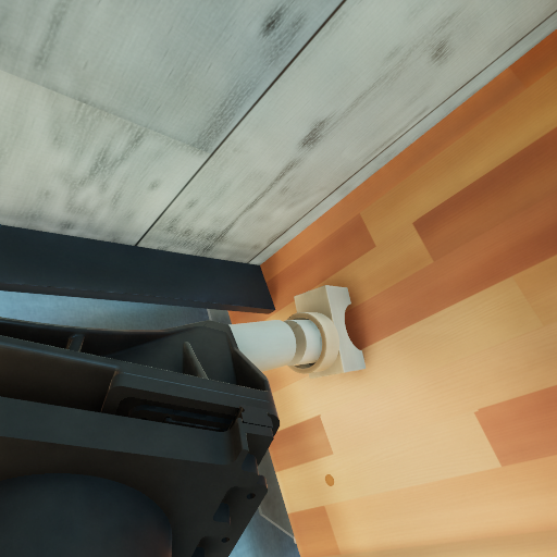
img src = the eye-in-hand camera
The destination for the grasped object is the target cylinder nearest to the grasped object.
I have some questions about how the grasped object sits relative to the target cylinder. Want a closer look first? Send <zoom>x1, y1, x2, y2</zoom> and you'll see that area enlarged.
<zoom>200, 270, 320, 390</zoom>
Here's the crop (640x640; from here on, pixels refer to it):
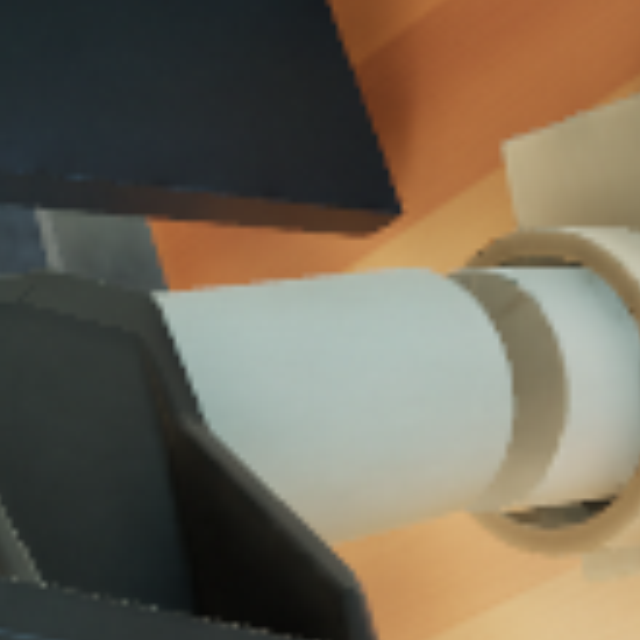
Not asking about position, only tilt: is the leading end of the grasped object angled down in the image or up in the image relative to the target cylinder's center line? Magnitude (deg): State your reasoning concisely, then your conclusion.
Leading end at [416, 392]
20 mm back along its center line: [296, 413]
If it were straight, that would be at [292, 400]
The difference has a component of 13.2 px down in the image
At about 9.4 px/mm, that's 13.2 / 9.4 = 1.4 mm
Its tail end leans asin(1.4 / 20) = 4° that way, so its leading end points up in the image
Answer: up, 4 degrees
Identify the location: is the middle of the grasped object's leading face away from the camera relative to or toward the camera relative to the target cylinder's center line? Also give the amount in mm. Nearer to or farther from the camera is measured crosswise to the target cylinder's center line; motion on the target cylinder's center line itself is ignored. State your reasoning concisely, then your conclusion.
Leading end at [416, 392], target cylinder at [472, 389]
Gap along the axis ≈ 9.4 mm
Pushed straight on, it lands at [469, 388]
Its miss has a component of 3.5 px away from the camera
Scale that way ≈ 6.4 px/mm
Offset = 3.5 / 6.4 = 0.5 mm
Answer: away, 0.5 mm
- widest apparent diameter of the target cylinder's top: 247 px
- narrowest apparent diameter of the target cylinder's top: 183 px
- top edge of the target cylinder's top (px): [463, 267]
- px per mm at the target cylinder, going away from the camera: 6.4
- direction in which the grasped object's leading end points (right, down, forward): [0.65, 0.01, 0.76]
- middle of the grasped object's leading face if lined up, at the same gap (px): [419, 393]
